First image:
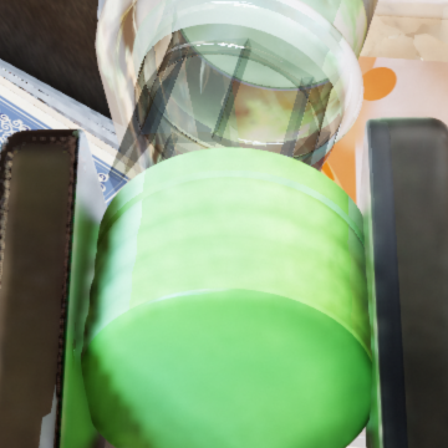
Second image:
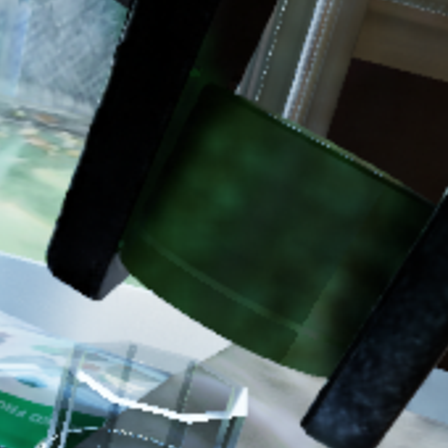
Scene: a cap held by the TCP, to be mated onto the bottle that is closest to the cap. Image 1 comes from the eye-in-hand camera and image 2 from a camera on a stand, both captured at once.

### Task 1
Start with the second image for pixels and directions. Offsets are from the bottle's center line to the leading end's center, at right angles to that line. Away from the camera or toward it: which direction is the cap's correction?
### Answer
Toward the camera.
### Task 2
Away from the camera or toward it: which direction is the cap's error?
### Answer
Away from the camera.
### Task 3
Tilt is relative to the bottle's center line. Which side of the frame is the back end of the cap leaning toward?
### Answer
Right
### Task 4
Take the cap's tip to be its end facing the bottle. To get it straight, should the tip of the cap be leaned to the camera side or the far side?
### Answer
Lean it 5° to the far side.
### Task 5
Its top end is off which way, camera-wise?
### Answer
Away from the camera.
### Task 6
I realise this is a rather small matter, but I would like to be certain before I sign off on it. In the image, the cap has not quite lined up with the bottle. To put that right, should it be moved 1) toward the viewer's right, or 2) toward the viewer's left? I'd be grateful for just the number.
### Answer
2
